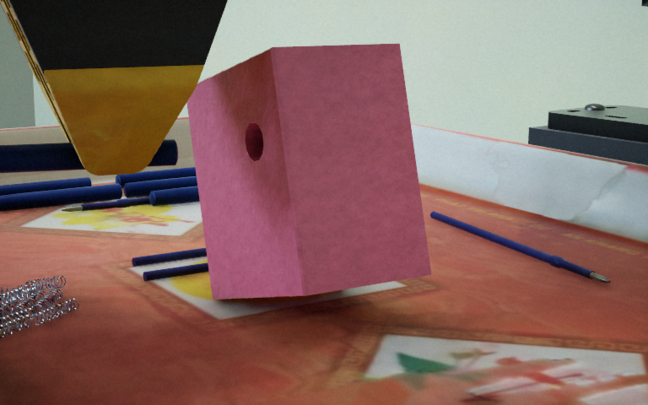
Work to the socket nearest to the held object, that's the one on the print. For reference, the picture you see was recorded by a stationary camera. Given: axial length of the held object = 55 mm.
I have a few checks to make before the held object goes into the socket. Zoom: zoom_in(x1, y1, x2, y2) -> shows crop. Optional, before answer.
zoom_in(110, 60, 290, 240)
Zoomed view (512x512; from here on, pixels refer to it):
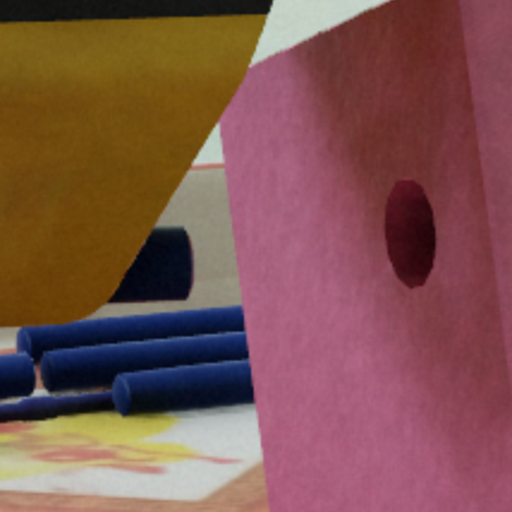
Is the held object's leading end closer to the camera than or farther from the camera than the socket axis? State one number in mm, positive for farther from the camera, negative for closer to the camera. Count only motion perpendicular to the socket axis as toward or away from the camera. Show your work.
Leading end at (188, 262), socket at (409, 233)
Gap along the axis ≈ 21.5 mm
Pushed straight in, it lands at (397, 245)
Its miss has a component of 13.5 px farther from the camera
Scale that way ≈ 4.82 px/mm
Offset = 13.5 / 4.82 = 2.8 mm
Answer: 2.8
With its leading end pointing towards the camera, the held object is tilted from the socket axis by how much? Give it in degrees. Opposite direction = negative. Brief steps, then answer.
If it were straight, the held object would be seen about 67° from end-on
It's seen about 79° from end-on
Its back end leans 79 - 67 = 12° farther from the camera, so its leading end points closer to the camera
Answer: 12
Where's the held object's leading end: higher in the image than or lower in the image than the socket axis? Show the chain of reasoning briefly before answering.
Leading end at (188, 262), socket at (409, 233)
Gap along the axis ≈ 21.5 mm
Pushed straight in, it lands at (397, 245)
Its miss has a component of 11.4 px down in the image
Scale that way ≈ 10.62 px/mm
Offset = 11.4 / 10.62 = 1.1 mm
Answer: Lower
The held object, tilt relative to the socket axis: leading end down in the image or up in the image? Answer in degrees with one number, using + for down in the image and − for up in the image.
2
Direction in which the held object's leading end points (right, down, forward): [0.94, -0.06, 0.33]
